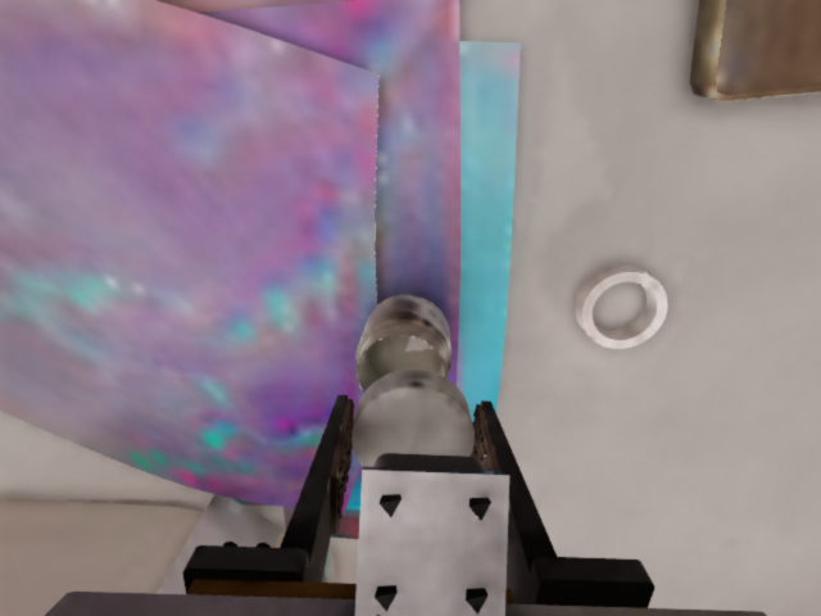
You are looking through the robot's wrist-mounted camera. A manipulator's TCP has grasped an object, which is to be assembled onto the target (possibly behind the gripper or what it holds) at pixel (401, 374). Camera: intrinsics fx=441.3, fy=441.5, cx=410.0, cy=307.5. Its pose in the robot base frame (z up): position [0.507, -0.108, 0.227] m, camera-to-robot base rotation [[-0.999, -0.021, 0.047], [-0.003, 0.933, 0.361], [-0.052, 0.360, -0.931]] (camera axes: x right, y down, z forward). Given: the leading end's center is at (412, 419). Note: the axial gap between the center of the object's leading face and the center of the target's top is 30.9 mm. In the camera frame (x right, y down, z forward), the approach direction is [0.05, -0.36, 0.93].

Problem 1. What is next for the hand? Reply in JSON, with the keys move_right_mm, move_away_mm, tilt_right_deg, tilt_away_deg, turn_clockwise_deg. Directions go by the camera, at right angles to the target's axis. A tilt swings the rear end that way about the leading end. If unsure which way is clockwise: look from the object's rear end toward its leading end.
{"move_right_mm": -7.3, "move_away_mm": -3.3, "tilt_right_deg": -3, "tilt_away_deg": 2, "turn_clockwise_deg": 0}
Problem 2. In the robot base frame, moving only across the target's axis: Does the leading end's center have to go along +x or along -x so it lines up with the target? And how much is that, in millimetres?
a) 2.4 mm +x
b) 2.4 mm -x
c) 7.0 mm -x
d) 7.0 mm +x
d
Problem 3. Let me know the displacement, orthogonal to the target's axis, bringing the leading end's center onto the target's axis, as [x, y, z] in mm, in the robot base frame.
[7.0, -4.0, 0.0]
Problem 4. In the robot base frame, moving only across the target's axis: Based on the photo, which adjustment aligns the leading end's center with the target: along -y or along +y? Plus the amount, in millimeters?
4.0 mm -y
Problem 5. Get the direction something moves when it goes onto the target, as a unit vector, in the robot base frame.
[0.00, 0.00, -1.00]
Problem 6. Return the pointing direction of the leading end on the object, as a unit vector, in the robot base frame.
[0.06, 0.02, -1.00]
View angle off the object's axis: 34°
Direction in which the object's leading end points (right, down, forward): [-0.01, -0.34, 0.94]
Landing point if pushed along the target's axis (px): (415, 382)
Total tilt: 4°
